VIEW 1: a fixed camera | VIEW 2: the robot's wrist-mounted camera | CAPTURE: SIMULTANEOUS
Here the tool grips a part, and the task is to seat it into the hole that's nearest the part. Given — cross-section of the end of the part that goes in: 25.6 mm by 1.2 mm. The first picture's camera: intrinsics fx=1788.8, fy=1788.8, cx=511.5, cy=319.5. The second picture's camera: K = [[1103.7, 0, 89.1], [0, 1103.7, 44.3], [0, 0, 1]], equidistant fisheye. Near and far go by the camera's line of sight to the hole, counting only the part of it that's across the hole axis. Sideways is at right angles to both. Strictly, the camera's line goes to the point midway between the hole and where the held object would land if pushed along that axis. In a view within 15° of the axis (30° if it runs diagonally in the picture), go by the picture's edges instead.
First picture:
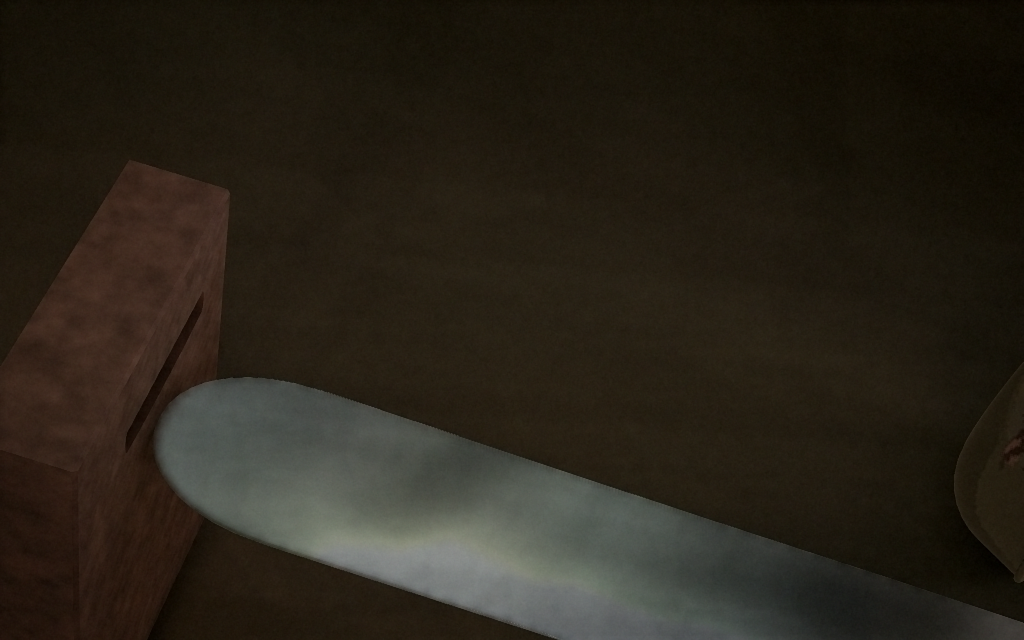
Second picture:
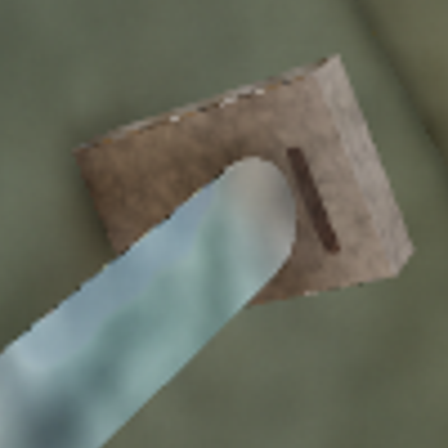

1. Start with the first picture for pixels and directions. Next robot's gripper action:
Swing the part's rear end 5.8 deg to the near side, pivoting on its leading end. Move the part 7.0 mm toward the top of the picture. Then slide it straight in.
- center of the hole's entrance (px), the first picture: (166,370)
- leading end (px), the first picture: (158,420)
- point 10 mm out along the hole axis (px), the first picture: (233,391)
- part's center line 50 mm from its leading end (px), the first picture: (497,532)
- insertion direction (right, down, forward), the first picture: [-0.96, -0.29, 0.05]
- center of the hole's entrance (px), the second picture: (312,201)
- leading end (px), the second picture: (288,187)
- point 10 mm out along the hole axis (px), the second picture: (297,217)
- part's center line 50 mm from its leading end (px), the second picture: (181,285)
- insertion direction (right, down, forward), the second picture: [0.54, -0.26, 0.80]
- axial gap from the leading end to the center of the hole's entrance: 1.1 mm
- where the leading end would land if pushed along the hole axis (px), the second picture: (290,185)
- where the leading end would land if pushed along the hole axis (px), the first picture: (150,418)

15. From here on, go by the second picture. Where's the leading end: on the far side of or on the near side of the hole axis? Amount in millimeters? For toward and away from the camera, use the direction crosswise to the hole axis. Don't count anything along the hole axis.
far side, 1.6 mm

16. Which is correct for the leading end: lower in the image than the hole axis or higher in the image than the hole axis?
higher
